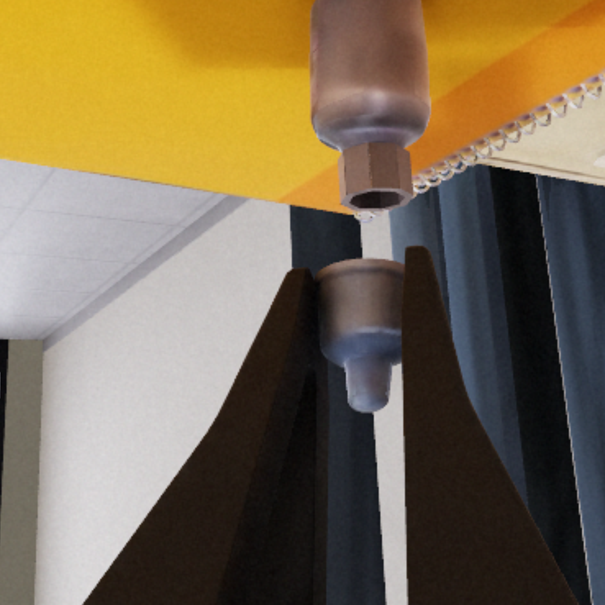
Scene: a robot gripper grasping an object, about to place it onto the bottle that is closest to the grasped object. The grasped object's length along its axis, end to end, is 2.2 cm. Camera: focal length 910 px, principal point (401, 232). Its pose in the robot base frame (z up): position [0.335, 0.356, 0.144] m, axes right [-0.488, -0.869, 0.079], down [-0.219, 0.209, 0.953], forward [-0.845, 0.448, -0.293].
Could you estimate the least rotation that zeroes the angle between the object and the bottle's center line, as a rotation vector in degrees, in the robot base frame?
[-4, -12, 0]
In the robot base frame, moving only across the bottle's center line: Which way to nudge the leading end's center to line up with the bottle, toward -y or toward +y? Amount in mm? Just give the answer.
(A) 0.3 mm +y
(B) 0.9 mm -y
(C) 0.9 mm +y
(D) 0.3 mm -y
B
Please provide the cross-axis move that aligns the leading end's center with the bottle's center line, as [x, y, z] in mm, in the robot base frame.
[-4.4, -0.9, 0.0]
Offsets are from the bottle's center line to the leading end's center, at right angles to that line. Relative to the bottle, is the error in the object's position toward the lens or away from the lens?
Toward the lens
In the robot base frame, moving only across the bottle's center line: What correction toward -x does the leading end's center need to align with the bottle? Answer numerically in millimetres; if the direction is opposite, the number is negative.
+4.4
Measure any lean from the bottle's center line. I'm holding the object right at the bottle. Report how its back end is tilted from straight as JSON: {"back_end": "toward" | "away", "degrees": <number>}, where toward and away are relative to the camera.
{"back_end": "toward", "degrees": 12}
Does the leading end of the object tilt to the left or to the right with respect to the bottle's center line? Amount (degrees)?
2 degrees right
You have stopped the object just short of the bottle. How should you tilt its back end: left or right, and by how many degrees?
Right, 2°
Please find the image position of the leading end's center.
(365, 279)
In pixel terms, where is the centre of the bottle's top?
(376, 200)
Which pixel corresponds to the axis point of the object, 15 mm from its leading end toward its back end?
(367, 365)
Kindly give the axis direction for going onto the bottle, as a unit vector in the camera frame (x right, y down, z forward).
[-0.08, -0.95, 0.29]
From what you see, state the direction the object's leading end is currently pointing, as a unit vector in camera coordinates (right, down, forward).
[-0.04, -0.87, 0.49]
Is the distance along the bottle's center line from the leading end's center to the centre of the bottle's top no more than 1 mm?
No
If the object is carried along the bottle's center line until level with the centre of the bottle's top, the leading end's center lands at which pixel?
(359, 195)
